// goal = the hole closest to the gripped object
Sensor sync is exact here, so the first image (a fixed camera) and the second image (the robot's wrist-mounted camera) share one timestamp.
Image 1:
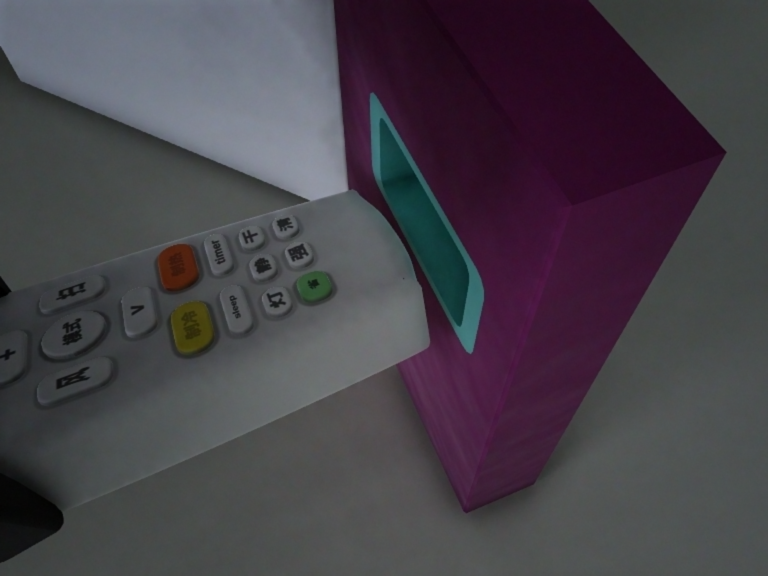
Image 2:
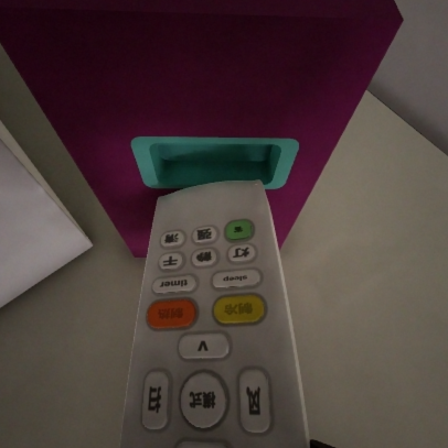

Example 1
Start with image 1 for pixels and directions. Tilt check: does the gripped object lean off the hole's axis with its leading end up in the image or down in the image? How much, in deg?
1° up

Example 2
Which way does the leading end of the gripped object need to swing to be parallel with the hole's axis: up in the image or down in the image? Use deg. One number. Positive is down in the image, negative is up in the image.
1

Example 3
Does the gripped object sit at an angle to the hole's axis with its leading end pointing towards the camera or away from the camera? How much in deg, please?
1° towards

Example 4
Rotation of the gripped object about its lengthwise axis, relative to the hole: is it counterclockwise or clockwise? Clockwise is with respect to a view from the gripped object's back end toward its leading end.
counterclockwise

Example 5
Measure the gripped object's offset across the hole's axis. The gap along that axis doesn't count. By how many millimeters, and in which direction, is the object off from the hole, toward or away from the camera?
10.3 mm away from the camera

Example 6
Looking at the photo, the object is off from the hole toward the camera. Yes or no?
No

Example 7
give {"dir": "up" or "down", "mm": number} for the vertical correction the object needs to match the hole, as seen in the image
{"dir": "up", "mm": 6.6}

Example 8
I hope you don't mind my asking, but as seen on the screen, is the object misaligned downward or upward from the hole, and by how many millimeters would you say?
Downward, 6.6 mm
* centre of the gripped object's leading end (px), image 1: (401, 260)
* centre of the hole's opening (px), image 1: (419, 221)
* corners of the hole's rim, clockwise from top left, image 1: (379, 111), (471, 271), (460, 332), (380, 183)
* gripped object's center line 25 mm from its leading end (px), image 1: (290, 300)
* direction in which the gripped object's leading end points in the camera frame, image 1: [0.92, -0.34, 0.17]
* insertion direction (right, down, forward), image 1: [0.93, -0.33, 0.20]
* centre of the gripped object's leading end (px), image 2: (214, 194)
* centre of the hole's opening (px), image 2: (215, 166)
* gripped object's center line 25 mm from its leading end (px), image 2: (214, 258)
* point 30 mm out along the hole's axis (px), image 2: (216, 247)
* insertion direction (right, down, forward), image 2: [-0.02, -0.89, 0.45]
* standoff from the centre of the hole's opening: 3.7 mm
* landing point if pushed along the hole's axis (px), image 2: (214, 186)
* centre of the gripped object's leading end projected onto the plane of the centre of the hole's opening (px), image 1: (417, 255)

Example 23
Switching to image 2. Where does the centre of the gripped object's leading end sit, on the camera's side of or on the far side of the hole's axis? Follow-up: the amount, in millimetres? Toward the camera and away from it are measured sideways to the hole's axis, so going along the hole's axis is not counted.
12.2 mm to the far side

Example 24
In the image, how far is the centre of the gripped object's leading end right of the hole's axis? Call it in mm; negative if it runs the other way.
-0.4

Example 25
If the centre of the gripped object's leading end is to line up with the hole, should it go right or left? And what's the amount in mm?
0.4 mm right
